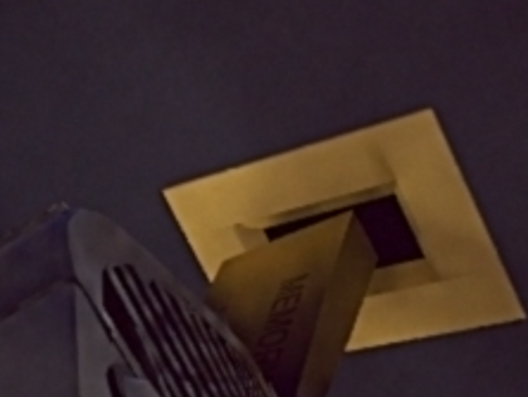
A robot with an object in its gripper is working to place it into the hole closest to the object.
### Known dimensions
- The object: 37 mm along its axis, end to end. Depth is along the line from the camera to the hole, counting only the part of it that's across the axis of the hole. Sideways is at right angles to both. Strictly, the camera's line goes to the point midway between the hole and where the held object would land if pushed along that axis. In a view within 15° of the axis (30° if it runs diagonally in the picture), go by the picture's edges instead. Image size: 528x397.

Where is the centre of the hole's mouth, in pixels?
(334, 252)
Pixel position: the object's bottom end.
(299, 259)
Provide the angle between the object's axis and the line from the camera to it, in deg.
29 deg
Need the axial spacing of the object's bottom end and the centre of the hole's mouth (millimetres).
3 mm
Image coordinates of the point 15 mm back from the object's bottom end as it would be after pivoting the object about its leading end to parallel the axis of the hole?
(206, 365)
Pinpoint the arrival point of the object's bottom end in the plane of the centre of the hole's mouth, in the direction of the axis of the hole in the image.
(317, 237)
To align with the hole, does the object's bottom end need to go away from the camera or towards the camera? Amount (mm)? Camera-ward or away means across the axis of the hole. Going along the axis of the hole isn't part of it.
0 mm
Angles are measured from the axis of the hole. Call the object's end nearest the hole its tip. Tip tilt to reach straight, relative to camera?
13° toward the camera.
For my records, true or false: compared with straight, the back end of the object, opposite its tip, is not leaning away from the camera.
True
